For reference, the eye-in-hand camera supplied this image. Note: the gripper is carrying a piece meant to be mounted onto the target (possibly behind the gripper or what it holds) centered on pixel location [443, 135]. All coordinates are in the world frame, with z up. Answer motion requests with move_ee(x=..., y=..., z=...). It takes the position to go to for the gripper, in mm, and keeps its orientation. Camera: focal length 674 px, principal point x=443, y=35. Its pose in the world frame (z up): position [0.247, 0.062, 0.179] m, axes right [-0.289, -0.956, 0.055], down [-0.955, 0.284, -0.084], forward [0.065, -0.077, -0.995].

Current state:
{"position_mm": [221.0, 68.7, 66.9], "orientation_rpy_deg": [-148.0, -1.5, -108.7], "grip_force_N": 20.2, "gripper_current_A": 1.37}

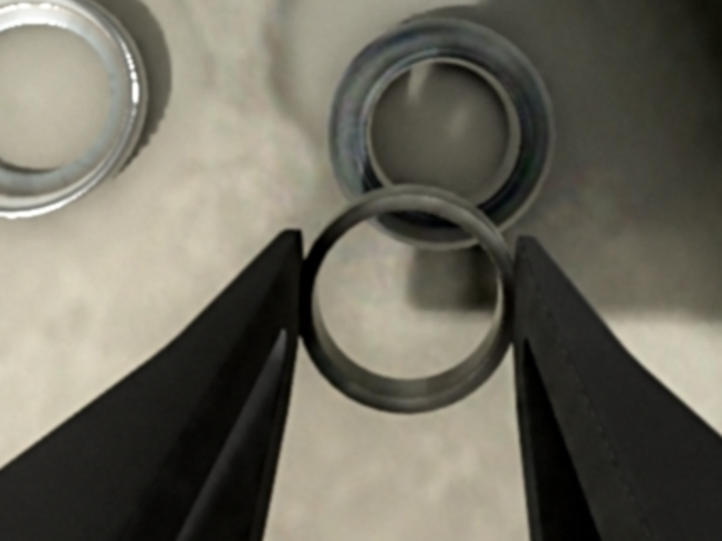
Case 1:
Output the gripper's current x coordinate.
221.0
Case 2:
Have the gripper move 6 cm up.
move_ee(x=221.0, y=68.7, z=126.9)
